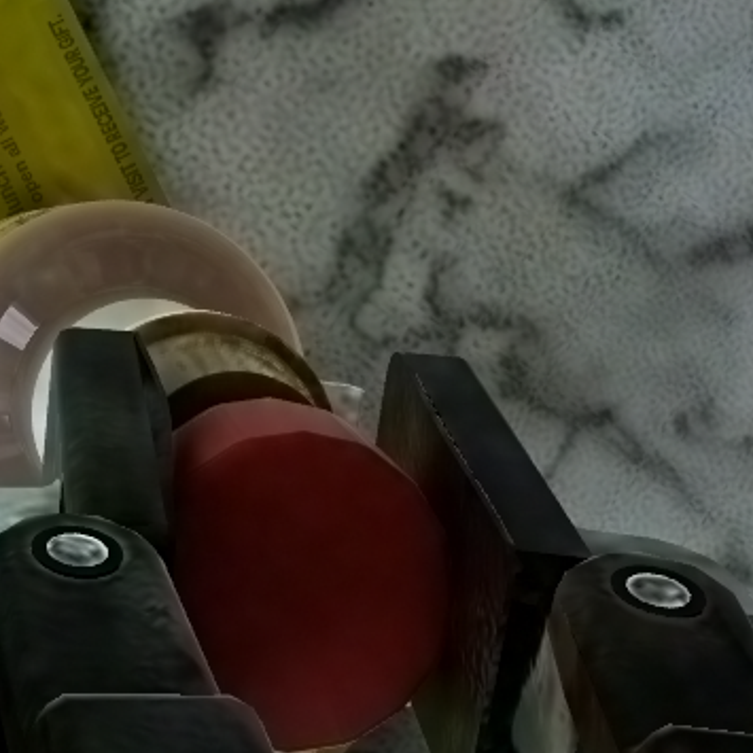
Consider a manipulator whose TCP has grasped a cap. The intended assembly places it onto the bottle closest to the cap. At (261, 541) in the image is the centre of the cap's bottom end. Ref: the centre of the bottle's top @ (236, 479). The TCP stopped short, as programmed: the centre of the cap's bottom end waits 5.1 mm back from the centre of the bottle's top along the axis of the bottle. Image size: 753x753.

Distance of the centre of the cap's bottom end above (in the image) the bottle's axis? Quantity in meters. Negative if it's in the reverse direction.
-0.0044
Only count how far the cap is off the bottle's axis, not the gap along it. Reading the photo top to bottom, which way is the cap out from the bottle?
Toward the bottom
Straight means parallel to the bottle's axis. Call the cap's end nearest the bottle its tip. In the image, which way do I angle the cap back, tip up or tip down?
Tip down
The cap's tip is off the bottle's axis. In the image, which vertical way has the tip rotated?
Up
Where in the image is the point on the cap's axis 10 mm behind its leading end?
(285, 577)
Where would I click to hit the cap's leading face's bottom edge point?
(259, 685)
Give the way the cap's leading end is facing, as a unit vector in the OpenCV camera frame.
[-0.03, -0.06, 1.00]
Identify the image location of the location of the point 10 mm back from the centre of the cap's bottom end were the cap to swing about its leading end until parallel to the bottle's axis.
(287, 562)
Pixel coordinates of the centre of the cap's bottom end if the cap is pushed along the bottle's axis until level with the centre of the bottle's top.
(249, 531)
